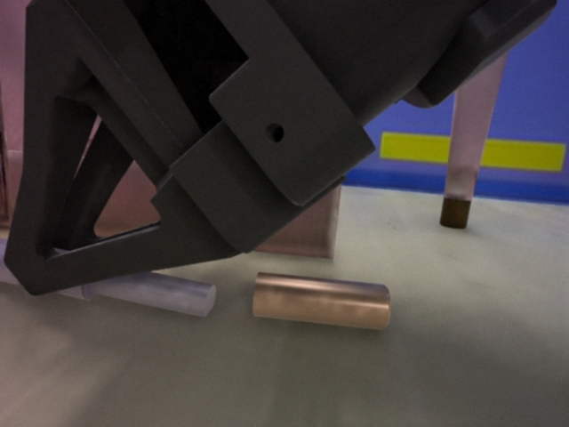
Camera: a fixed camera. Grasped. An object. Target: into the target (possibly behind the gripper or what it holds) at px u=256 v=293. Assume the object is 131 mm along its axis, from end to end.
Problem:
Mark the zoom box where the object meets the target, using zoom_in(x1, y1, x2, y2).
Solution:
zoom_in(100, 207, 320, 427)
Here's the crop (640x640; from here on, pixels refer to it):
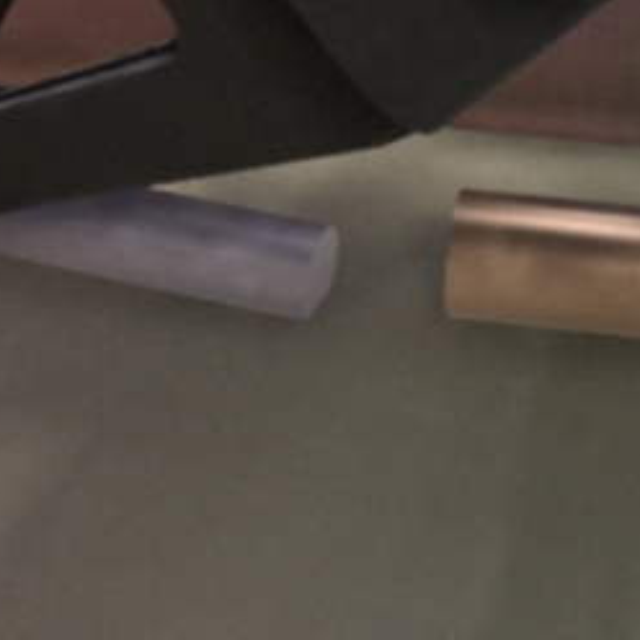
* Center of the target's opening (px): [456, 251]
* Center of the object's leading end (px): [321, 273]
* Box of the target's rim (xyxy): [446, 196, 464, 306]
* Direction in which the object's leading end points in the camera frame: [0.98, 0.17, -0.12]
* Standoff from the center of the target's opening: 13.8 mm
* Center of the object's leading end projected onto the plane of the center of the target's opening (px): [451, 287]
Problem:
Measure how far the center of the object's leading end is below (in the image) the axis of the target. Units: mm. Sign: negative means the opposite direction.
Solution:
3.6
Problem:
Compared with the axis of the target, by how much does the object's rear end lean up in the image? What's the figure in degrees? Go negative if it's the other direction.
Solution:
5
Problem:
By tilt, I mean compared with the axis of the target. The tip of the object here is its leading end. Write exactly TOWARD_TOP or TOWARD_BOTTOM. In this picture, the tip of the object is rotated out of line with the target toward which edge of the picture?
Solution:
TOWARD_BOTTOM
